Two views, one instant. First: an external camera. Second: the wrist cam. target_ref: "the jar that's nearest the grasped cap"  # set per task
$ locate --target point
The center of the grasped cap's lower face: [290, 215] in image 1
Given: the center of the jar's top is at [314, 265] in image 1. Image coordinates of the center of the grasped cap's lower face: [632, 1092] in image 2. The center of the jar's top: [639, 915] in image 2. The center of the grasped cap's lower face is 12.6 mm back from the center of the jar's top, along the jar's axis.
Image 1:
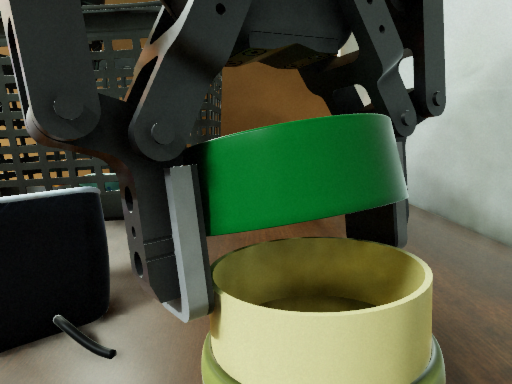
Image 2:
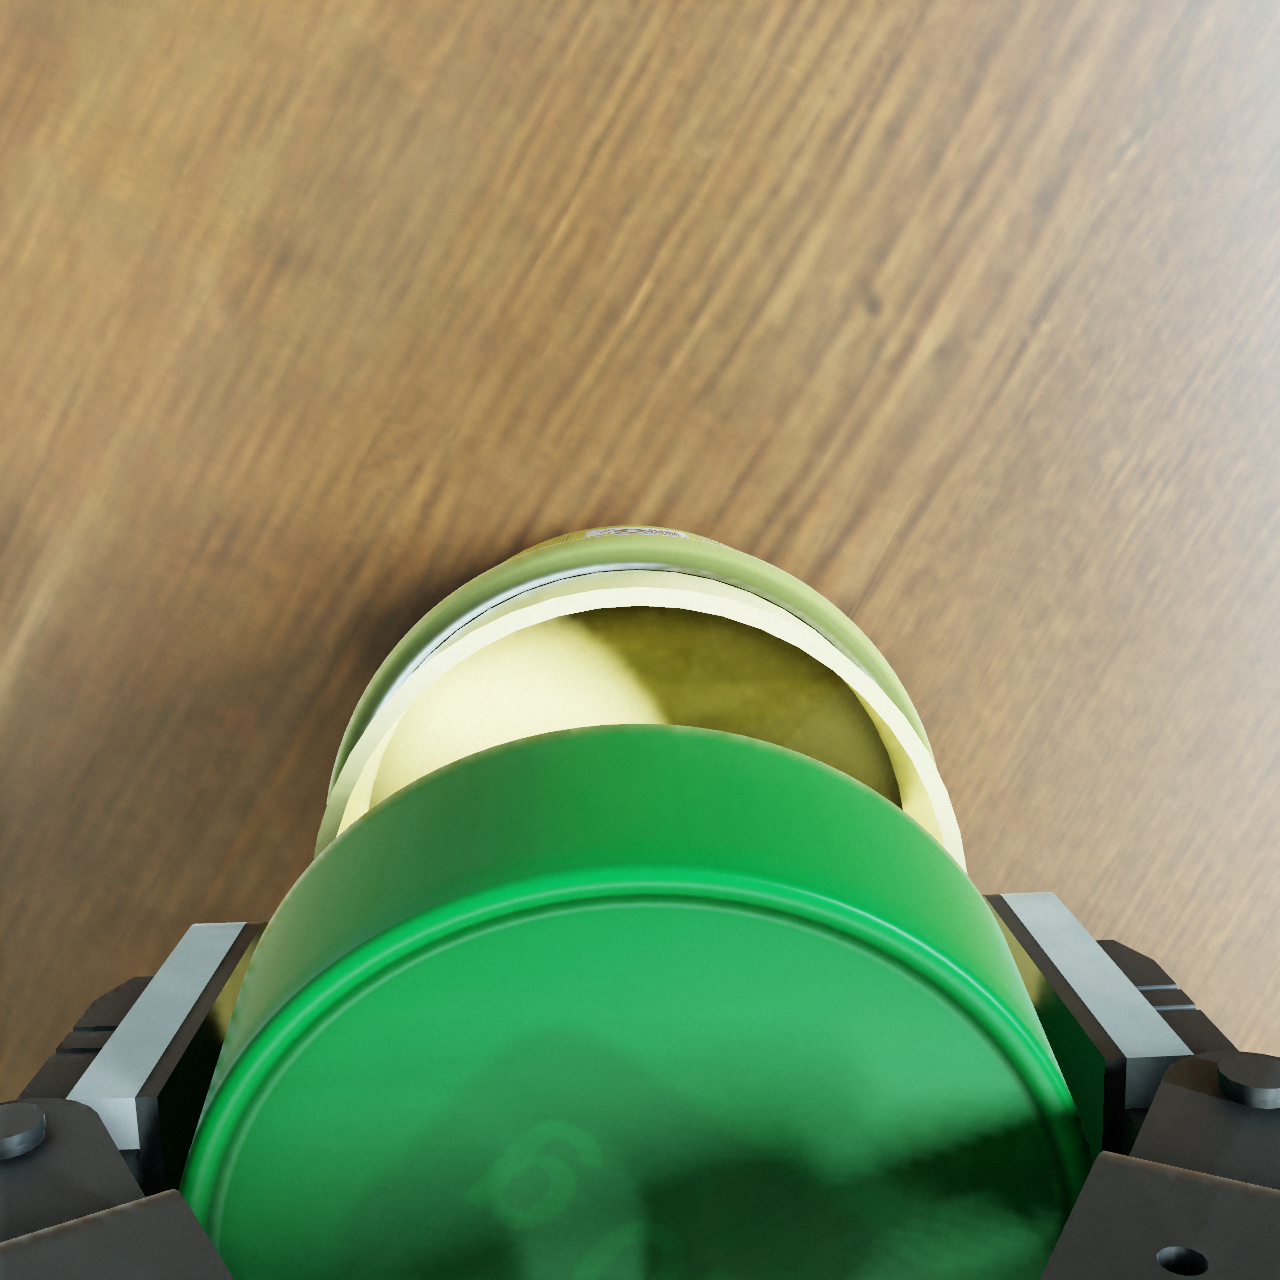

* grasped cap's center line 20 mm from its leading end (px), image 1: [279, 151]
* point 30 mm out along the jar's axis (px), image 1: [311, 160]
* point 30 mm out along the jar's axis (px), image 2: [646, 1038]
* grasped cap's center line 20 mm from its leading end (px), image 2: [640, 1258]
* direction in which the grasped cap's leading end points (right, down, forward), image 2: [-0.03, -0.33, 0.94]
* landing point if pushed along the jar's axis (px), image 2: [630, 1036]
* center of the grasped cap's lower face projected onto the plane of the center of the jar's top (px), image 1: [292, 255]
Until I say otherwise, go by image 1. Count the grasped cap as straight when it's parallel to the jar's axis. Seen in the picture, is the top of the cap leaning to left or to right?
left
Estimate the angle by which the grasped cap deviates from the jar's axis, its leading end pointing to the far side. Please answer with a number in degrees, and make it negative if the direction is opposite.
-9
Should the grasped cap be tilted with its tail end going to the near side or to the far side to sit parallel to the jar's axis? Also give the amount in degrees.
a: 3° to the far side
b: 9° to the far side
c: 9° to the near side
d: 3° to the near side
c
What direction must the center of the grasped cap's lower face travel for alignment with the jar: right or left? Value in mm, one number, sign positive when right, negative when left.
6.5
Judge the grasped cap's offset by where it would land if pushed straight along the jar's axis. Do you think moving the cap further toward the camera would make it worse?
No
